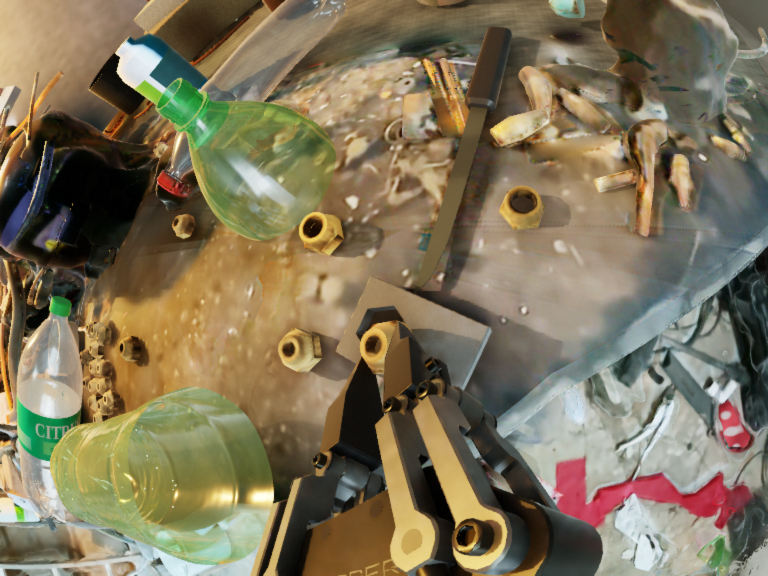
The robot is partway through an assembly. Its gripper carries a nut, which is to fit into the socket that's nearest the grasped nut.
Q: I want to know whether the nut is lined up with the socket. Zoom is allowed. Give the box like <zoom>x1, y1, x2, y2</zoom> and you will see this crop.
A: <zoom>340, 290, 490, 440</zoom>
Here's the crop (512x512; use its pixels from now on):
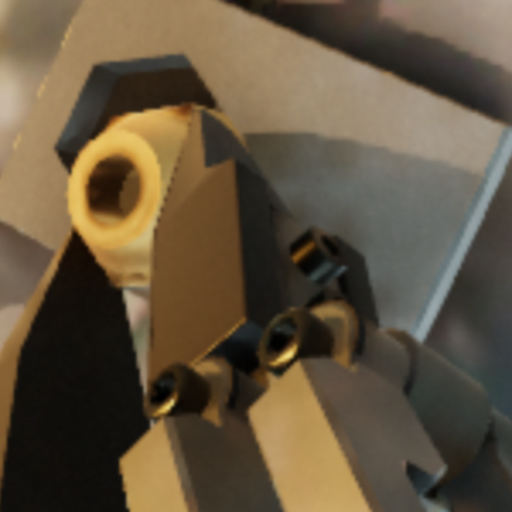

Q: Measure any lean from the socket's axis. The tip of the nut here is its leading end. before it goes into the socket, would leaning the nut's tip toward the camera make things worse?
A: yes

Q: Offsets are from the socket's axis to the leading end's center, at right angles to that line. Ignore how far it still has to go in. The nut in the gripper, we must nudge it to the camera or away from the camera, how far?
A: Away from the camera, 11.0 mm.

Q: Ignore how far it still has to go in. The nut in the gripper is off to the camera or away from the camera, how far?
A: To the camera, 11.0 mm.

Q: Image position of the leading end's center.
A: [193, 205]

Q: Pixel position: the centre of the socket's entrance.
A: [143, 141]

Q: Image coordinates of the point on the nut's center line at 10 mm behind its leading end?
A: [151, 197]

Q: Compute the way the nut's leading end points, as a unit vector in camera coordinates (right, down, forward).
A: [0.60, 0.26, 0.76]

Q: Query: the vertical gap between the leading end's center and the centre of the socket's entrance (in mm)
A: 4.2

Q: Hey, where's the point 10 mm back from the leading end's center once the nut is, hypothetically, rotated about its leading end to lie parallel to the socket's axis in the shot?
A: [170, 202]

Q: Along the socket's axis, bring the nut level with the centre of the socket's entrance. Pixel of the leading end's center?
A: [202, 206]
